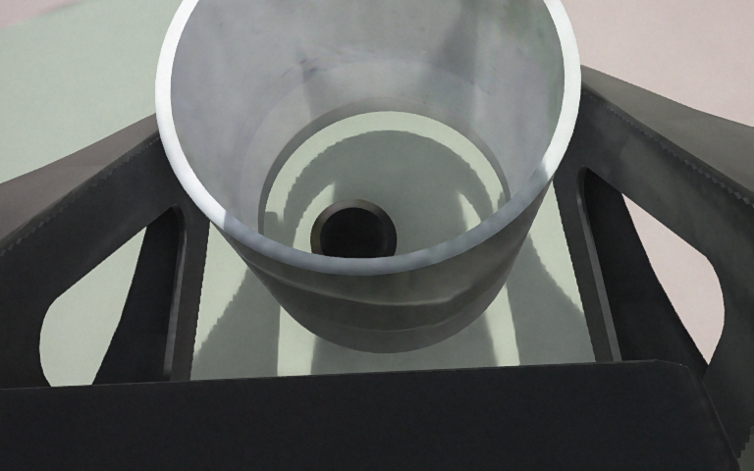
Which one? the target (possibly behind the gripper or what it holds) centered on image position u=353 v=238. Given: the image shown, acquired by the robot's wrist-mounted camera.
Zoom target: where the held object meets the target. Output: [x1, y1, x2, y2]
[210, 0, 610, 400]
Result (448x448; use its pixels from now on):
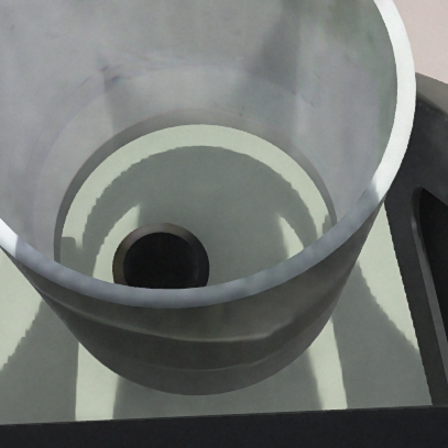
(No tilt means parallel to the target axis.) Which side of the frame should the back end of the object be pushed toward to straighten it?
Right
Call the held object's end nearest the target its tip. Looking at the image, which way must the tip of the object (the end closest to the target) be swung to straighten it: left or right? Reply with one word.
left
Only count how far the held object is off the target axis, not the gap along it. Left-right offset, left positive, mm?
-6 mm
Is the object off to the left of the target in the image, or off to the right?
It's off to the right.
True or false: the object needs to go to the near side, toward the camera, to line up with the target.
True
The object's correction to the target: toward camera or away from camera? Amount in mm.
Toward camera, 3 mm.
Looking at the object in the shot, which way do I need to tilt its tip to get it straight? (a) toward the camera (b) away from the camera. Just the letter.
a
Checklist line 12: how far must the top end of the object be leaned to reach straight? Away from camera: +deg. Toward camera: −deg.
2°
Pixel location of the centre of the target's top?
x=160, y=266
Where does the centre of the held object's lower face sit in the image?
x=196, y=247
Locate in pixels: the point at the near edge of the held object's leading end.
x=183, y=395
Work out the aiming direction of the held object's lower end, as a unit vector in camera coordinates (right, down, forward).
[0.06, 0.31, 0.95]
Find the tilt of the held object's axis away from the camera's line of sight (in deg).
20°
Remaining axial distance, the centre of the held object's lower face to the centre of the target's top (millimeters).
3 mm
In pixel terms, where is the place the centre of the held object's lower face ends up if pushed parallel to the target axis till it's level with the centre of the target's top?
x=195, y=253
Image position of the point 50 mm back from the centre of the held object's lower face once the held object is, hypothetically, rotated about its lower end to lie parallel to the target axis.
x=218, y=106
